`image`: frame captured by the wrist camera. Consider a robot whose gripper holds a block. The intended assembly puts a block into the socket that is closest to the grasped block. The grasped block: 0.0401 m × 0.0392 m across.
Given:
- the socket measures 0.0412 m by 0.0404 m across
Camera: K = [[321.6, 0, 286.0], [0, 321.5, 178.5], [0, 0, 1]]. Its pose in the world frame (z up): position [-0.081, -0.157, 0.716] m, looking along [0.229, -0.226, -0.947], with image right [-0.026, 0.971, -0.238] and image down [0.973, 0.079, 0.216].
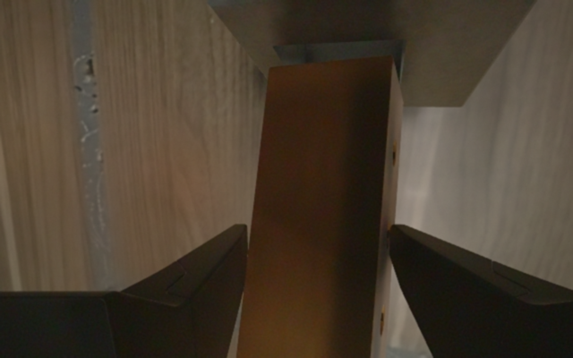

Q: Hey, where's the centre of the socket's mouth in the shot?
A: (342, 72)

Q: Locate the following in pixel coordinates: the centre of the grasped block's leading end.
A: (341, 85)

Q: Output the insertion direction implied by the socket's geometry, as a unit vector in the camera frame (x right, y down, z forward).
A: [0.11, -0.99, 0.11]

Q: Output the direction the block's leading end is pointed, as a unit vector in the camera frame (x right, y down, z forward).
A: [0.10, -0.99, 0.10]

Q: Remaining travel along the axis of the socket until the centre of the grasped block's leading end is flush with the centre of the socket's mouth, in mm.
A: 4.8 mm

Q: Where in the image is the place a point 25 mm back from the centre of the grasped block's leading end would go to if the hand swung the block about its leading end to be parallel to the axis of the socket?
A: (335, 152)

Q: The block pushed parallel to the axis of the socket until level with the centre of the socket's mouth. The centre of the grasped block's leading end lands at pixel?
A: (342, 72)

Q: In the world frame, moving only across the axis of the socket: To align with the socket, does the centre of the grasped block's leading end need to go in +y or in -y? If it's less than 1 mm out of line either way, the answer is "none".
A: none

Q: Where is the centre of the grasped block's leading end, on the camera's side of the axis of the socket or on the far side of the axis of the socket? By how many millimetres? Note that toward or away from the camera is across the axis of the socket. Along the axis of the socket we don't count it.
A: 0.3 mm to the far side

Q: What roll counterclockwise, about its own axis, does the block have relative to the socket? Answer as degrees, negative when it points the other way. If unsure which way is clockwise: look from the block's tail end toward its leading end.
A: 7.9

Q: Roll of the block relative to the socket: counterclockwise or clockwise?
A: Counterclockwise

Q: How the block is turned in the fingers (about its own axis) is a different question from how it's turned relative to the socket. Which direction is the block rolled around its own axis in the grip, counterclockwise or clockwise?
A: Counterclockwise

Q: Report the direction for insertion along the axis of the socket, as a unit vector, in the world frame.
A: [-0.94, 0.00, -0.34]

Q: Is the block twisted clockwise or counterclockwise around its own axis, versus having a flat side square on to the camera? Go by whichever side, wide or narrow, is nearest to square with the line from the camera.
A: Counterclockwise

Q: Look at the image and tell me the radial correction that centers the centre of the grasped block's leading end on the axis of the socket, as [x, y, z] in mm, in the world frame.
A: [-0.1, 0.1, 0.3]

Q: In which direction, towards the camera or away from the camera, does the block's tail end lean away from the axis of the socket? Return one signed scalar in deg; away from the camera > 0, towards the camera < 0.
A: 0.5
